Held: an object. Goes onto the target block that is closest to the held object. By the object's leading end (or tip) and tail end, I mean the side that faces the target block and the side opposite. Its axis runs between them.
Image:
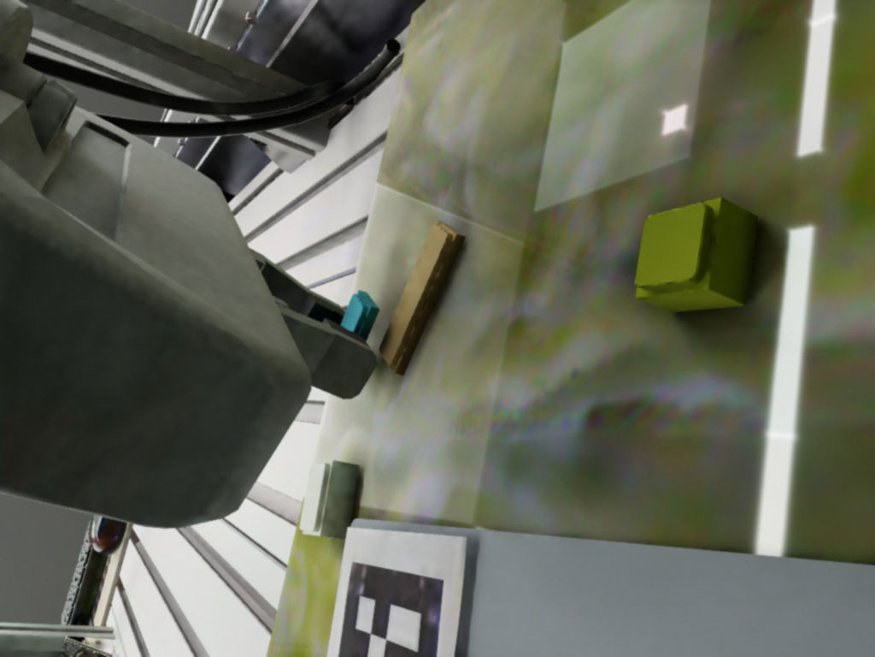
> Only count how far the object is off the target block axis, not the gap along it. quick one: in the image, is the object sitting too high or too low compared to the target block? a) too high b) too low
b

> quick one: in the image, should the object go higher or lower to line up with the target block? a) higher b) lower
a

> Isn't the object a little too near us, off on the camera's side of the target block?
No

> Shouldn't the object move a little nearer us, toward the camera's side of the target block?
Yes

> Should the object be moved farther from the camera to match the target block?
No
